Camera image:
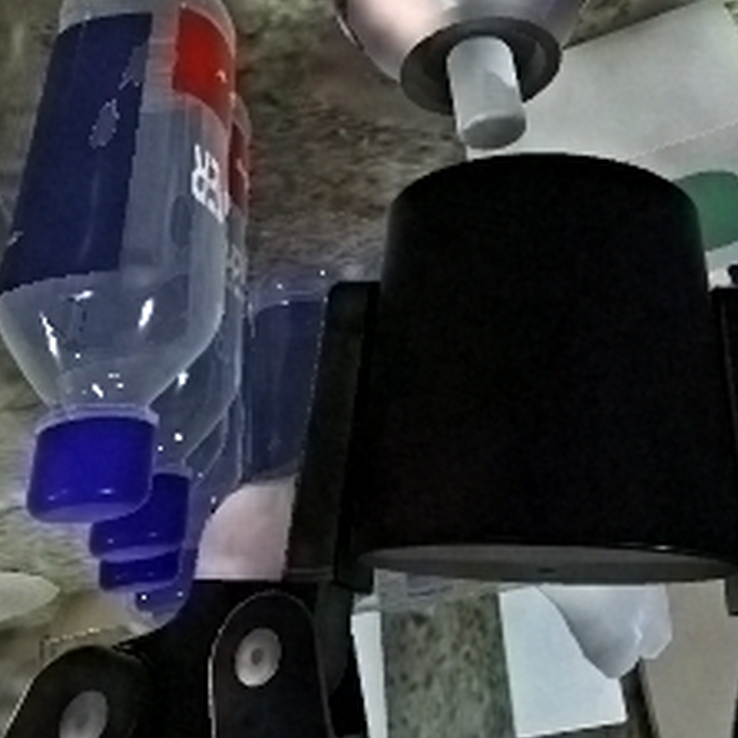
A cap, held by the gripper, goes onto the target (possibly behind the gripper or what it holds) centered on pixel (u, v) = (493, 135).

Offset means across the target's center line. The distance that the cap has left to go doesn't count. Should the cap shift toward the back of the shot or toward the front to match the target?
Toward the front

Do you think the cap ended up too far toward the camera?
No

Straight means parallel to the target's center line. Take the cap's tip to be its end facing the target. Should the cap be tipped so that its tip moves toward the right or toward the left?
Its tip should move toward the left.

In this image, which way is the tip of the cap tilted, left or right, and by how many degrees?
Right, 11 degrees

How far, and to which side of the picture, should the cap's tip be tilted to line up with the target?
11° to the left

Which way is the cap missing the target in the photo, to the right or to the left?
It's missing it to the right.
